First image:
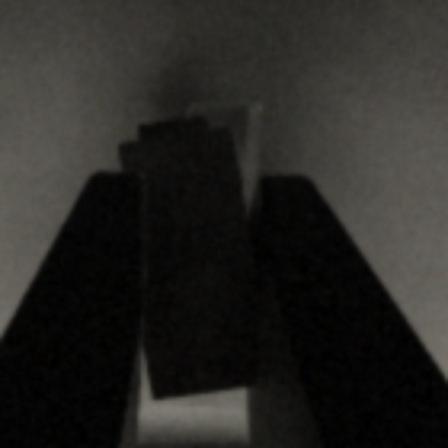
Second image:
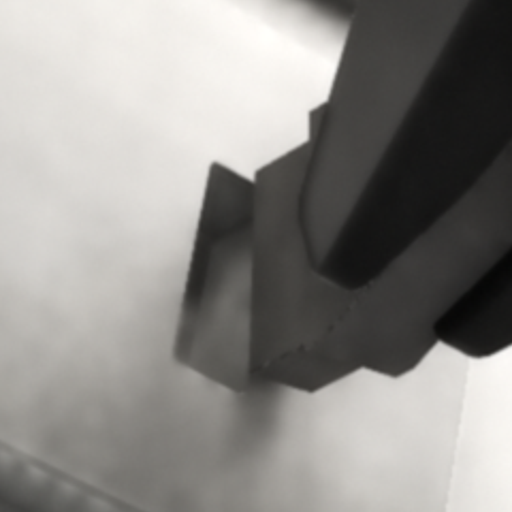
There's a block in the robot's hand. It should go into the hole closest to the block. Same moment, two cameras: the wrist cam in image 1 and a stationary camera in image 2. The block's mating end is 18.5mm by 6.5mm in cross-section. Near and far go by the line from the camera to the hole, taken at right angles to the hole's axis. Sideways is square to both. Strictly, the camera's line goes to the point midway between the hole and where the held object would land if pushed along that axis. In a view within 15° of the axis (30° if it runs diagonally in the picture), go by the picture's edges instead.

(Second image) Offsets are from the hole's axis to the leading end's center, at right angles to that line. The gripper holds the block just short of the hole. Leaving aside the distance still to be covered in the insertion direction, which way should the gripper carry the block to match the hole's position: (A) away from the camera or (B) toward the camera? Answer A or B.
B

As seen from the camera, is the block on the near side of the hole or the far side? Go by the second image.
far

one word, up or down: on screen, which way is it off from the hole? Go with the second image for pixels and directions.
down

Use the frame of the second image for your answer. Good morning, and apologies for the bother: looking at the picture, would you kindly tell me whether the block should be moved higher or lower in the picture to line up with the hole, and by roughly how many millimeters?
Higher, by 3 mm

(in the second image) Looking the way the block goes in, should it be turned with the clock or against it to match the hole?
With it
